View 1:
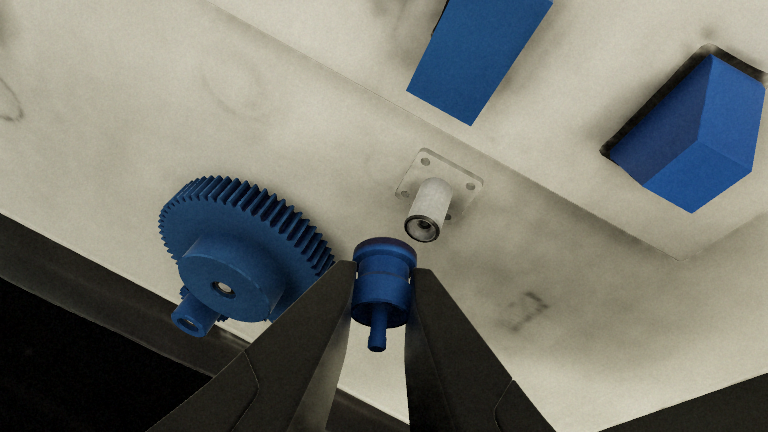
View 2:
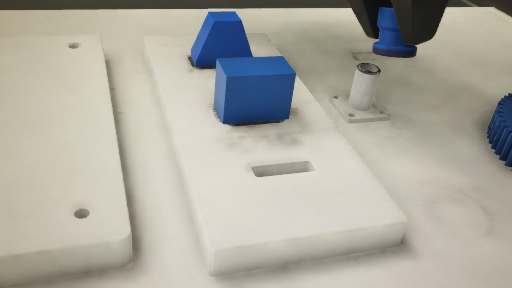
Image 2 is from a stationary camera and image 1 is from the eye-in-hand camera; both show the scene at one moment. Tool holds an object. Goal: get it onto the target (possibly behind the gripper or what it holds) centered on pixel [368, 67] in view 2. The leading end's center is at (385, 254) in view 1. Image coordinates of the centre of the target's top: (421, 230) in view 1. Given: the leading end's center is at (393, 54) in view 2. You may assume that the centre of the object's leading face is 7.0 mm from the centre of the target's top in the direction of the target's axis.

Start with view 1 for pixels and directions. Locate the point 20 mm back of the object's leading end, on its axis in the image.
(377, 338)
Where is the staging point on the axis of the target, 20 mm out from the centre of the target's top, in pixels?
(394, 298)
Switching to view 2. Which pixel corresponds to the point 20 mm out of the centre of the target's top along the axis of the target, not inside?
(382, 11)
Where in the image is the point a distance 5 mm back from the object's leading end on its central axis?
(395, 39)
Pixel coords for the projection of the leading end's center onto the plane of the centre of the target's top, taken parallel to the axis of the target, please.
(388, 73)
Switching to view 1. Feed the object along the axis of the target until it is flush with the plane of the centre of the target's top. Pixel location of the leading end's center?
(394, 233)
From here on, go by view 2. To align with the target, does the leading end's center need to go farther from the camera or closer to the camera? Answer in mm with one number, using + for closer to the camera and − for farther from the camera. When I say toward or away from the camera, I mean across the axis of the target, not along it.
-1.0
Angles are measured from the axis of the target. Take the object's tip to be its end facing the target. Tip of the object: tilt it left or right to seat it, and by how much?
Left by 7°
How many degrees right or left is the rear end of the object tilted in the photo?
7° left.
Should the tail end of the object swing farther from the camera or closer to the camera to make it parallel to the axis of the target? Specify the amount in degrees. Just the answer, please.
Closer, 14°
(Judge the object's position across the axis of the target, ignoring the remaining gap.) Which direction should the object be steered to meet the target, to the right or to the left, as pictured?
It should be steered to the left.
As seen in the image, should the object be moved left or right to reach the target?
Left
